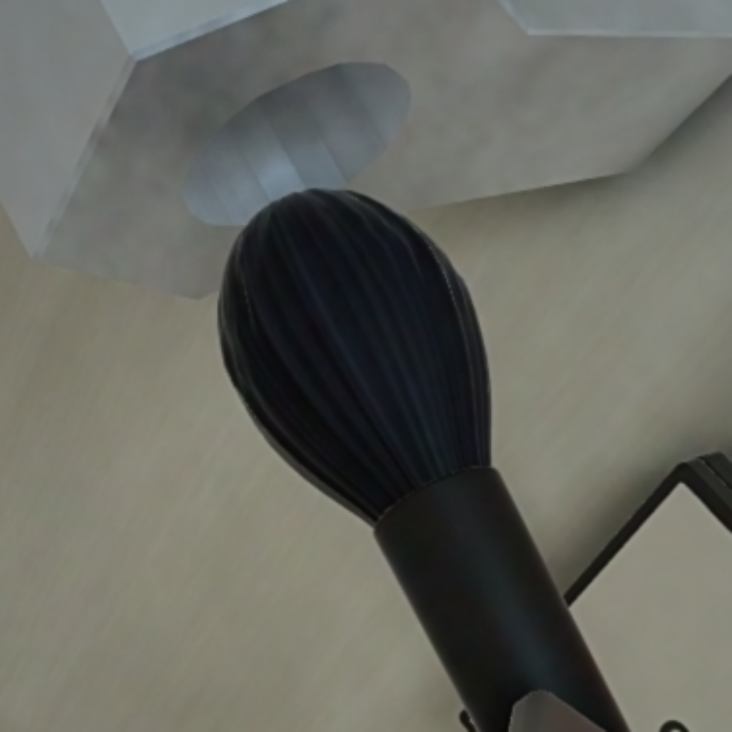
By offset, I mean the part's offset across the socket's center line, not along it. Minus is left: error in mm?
-5.0 mm
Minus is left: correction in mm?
5.0 mm
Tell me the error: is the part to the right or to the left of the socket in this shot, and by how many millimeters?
To the left, 5.0 millimeters
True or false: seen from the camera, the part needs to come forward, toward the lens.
True
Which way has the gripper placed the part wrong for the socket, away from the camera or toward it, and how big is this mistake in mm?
Away from the camera, 2.2 mm.
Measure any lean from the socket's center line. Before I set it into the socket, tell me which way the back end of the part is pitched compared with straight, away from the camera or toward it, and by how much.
Toward the camera by 8°
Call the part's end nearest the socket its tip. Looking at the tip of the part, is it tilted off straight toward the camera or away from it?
Away
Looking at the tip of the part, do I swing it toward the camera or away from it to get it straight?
Toward
